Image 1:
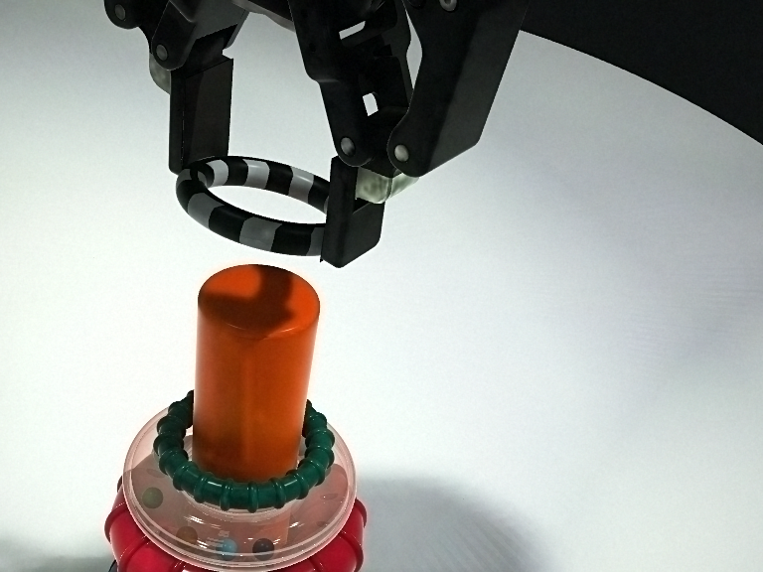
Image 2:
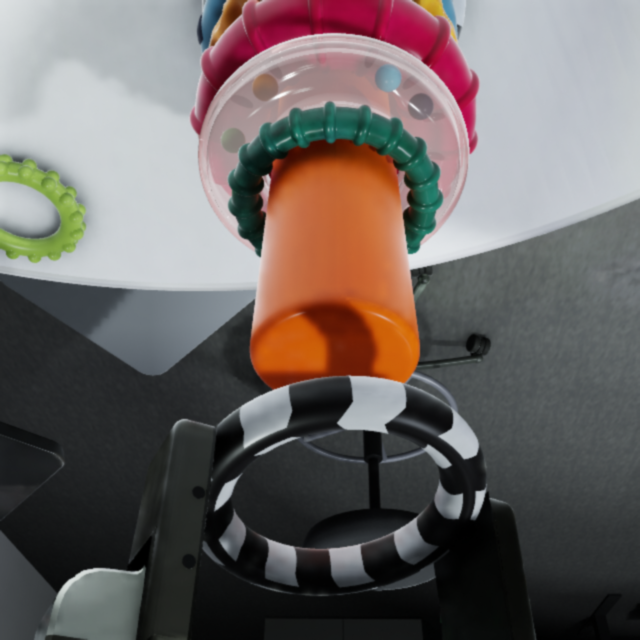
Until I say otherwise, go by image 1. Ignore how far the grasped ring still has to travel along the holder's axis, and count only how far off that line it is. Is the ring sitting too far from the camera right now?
Yes
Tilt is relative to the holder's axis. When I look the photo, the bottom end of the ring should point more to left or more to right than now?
right
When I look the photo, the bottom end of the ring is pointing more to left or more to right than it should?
left
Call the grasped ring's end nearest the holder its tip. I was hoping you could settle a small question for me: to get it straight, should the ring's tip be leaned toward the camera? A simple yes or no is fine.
No
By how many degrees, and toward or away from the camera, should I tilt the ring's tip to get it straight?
10 degrees, away from the camera.
